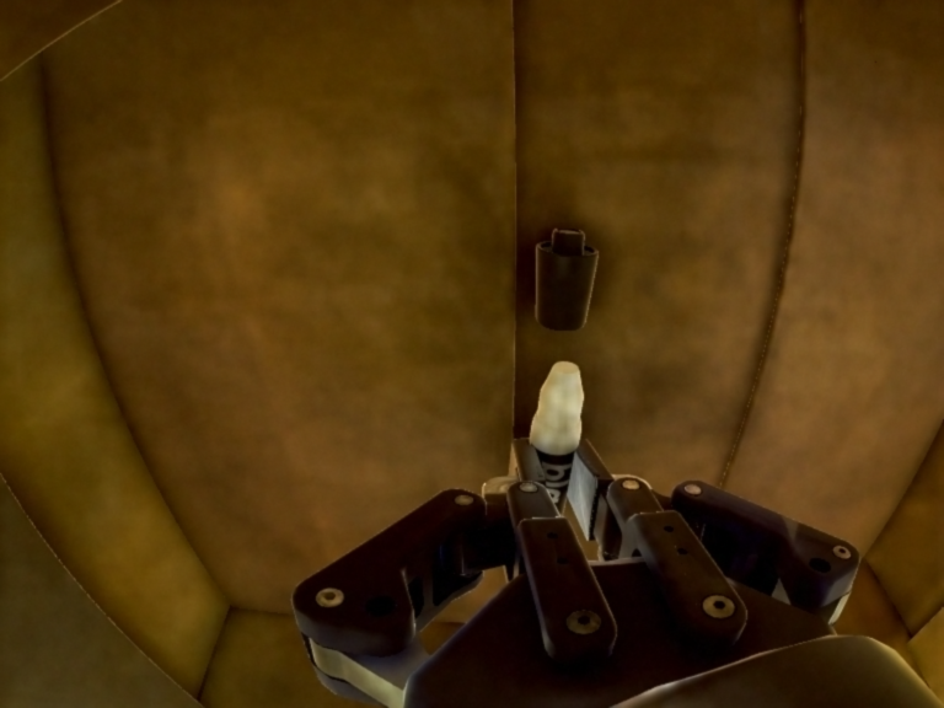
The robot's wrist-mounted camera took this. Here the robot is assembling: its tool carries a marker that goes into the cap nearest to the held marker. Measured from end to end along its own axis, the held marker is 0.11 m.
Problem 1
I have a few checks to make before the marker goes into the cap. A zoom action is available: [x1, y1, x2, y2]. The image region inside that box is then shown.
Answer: [420, 230, 670, 480]
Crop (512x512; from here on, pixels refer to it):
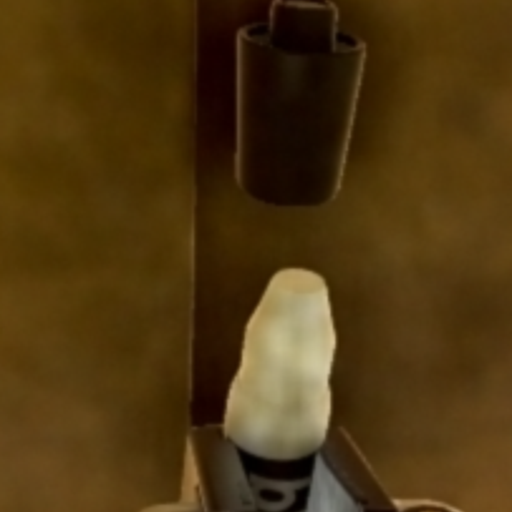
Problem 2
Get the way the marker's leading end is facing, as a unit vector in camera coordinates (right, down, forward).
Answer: [0.04, -0.89, -0.46]
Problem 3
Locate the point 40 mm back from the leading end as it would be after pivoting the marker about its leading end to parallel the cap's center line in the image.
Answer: [270, 477]
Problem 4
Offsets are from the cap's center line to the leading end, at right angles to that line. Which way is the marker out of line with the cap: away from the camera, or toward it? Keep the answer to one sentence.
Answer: It is out of line toward the camera.
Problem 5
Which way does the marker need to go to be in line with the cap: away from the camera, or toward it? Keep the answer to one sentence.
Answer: It needs to go away from the camera.
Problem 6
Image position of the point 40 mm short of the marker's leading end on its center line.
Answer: [265, 478]
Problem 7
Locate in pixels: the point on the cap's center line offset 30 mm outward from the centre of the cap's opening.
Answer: [267, 353]
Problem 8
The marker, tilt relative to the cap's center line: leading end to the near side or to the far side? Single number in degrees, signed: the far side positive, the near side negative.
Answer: 0.6
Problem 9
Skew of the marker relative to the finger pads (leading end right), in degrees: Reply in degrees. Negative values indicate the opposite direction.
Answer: 0.2
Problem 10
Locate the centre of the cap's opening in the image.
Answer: [287, 184]
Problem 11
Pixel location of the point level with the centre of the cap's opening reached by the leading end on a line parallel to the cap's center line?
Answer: [310, 192]
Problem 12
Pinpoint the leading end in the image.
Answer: [299, 280]
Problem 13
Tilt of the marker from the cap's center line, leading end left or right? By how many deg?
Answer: right, 1.1 deg
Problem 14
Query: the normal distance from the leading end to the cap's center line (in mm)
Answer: 3.9 mm
